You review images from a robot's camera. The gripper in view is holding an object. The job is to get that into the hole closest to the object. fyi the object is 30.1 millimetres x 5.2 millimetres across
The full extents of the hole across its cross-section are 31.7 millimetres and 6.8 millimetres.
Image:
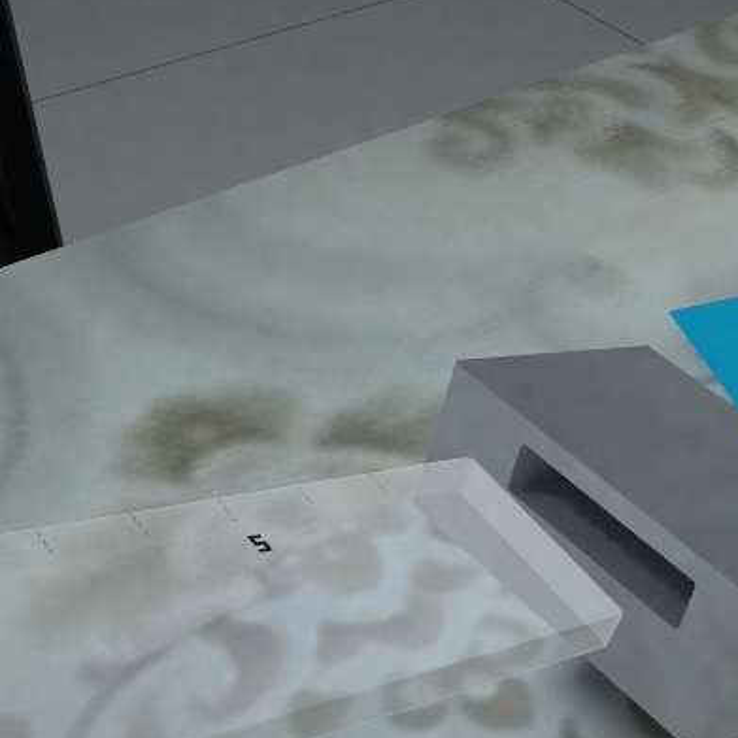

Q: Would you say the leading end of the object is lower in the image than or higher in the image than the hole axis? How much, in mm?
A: Lower, 0.3 mm
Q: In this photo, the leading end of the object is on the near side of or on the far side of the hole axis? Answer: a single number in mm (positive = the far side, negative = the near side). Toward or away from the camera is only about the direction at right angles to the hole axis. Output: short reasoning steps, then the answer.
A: Leading end at (539, 548), hole at (597, 533)
Gap along the axis ≈ 5.4 mm
Pushed straight in, it lands at (571, 541)
Its miss has a component of 26.5 px to the far side
Scale that way ≈ 5.8 px/mm
Offset = 26.5 / 5.8 = 4.6 mm
Answer: 4.6
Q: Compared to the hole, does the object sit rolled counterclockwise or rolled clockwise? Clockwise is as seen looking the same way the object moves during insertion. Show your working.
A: Across its leading end, its midline runs from (464, 471) to (619, 630)
Matched to the hole, that would run from (460, 482) to (624, 618)
So it's rolled about 7° clockwise
Answer: Clockwise
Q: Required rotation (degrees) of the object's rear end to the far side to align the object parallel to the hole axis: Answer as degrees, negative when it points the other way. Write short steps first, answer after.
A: Leading end at (539, 548)
50 mm back along its center line: (162, 637)
If it were straight, that would be at (157, 626)
The difference has a component of 3.6 px to the near side
At about 5.55 px/mm, that's 3.6 / 5.55 = 0.6 mm
Its rear end leans asin(0.6 / 50) = 1° that way, so its leading end points to the far side
Answer: 1
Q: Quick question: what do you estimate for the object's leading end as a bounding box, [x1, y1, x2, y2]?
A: [457, 454, 628, 647]
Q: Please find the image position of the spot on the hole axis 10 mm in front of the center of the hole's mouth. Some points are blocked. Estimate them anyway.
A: (536, 545)
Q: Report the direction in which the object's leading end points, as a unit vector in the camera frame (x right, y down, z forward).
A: [0.62, -0.10, 0.78]
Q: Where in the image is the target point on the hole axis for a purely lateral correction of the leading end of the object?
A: (564, 540)
